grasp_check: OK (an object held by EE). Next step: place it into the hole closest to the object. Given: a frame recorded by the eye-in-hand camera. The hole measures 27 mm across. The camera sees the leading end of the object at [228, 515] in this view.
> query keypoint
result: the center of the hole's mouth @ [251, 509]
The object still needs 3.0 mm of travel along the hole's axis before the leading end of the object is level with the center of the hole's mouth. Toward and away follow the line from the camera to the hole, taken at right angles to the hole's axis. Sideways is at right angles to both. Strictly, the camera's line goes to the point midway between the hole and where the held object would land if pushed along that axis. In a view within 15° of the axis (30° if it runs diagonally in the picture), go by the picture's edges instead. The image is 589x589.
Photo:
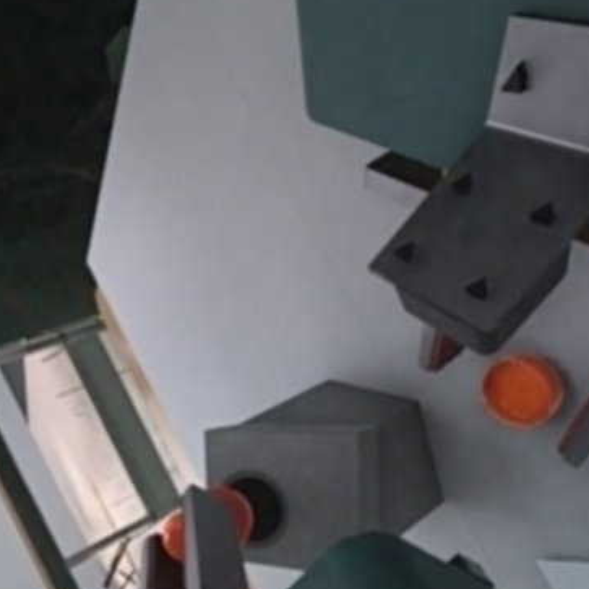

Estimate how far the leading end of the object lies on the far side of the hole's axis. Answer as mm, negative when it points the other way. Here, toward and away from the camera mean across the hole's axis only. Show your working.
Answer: Leading end at [228, 515], hole at [251, 509]
Gap along the axis ≈ 3.0 mm
Pushed straight in, it lands at [232, 513]
Its miss has a component of 18.7 px away from the camera
Scale that way ≈ 2.1 px/mm
Offset = 18.7 / 2.1 = 8.9 mm
=> 8.9

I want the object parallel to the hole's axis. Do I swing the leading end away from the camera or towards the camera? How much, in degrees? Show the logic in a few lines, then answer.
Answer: If it were straight, the object would be seen about 32° from end-on
It's seen about 32° from end-on
Its rear end leans 32 - 32 = 0°
=> 0°
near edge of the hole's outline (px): [277, 495]
